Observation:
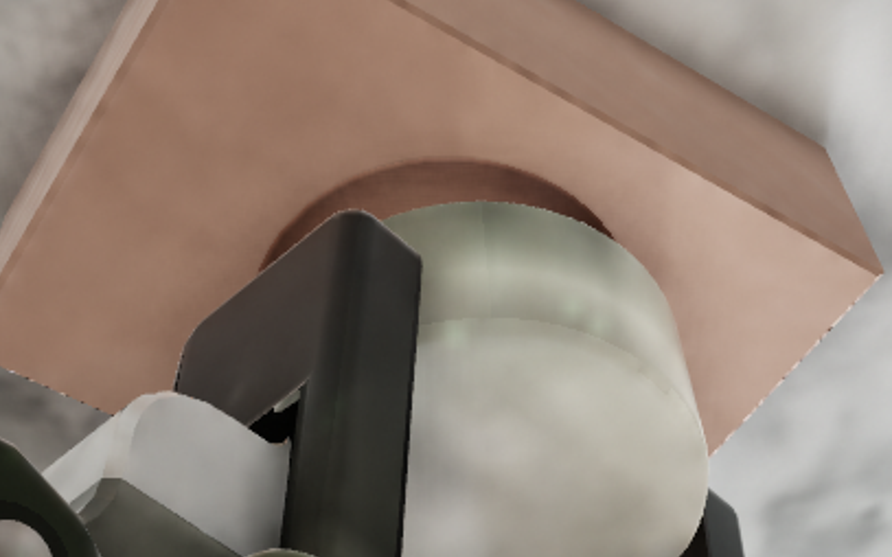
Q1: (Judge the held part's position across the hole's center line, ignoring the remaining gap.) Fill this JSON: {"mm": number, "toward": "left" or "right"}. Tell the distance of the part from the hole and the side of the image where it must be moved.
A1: {"mm": 2, "toward": "left"}
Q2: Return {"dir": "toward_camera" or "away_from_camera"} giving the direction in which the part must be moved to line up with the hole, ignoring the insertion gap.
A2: {"dir": "away_from_camera"}
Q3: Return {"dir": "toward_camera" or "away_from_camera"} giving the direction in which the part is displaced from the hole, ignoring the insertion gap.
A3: {"dir": "toward_camera"}
